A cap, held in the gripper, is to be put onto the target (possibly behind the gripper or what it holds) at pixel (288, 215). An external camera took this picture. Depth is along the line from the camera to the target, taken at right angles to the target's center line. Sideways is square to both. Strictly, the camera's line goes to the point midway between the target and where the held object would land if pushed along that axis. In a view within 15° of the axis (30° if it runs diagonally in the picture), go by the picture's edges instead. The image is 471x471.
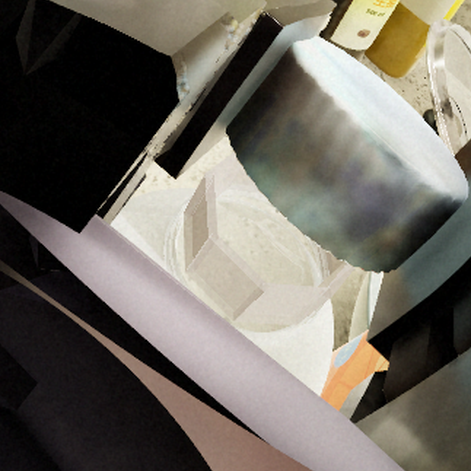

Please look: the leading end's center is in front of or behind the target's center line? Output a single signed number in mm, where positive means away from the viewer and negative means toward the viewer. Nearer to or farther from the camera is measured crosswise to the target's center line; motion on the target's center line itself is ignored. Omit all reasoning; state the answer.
2.3
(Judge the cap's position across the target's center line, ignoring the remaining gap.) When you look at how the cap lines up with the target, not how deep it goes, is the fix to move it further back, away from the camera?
No
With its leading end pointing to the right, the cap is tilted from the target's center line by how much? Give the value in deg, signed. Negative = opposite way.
-3
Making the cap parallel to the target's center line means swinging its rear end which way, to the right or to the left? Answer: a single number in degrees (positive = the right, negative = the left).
-3
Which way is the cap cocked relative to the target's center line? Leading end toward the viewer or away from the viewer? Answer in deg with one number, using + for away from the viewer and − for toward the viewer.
-23
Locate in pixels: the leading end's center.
(318, 181)
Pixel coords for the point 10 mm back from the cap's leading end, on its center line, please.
(364, 129)
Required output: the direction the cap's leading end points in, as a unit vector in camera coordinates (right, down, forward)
[-0.49, 0.69, 0.53]
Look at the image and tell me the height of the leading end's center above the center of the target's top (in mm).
6.8 mm
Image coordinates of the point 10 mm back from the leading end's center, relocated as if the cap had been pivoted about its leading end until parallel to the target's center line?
(353, 137)
